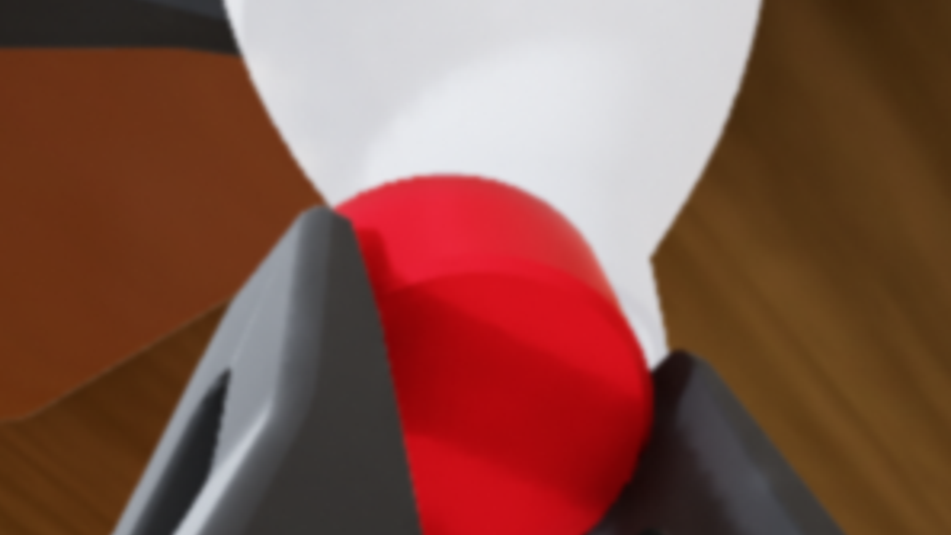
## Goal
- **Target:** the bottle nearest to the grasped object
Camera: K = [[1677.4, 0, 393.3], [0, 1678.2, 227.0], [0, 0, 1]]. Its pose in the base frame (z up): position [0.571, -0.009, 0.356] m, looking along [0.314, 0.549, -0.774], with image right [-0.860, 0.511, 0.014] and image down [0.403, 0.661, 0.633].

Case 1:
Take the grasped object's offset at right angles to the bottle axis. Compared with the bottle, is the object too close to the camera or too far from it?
Too close
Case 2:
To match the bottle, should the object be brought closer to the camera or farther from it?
Farther
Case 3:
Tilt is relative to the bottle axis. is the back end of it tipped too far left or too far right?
right
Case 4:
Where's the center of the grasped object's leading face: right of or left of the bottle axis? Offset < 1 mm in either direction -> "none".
Left
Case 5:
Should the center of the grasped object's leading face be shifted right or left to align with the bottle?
Right
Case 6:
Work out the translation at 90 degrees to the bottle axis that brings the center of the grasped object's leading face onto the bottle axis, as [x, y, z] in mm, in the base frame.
[-3.0, 14.3, 0.0]
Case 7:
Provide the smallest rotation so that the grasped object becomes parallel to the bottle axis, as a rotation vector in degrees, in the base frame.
[-8, 13, 0]
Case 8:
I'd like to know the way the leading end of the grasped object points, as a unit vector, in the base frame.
[0.22, 0.13, -0.97]
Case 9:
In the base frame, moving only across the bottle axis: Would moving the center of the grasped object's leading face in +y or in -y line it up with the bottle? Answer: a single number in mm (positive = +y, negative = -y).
+14.3
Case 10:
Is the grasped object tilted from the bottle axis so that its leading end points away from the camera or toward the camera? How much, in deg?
Away, 12 degrees
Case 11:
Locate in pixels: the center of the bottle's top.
(535, 369)
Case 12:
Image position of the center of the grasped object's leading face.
(433, 338)
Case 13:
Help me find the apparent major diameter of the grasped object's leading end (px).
364 px
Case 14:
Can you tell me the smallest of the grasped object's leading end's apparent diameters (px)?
311 px
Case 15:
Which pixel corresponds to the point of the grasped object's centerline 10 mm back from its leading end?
(452, 399)
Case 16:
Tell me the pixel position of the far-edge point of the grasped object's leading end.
(453, 486)
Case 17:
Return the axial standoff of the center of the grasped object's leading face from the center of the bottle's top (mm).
7.1 mm
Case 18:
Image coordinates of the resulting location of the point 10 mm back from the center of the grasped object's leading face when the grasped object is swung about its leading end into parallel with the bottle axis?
(436, 422)
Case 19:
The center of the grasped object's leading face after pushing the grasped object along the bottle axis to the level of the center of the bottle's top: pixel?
(430, 283)
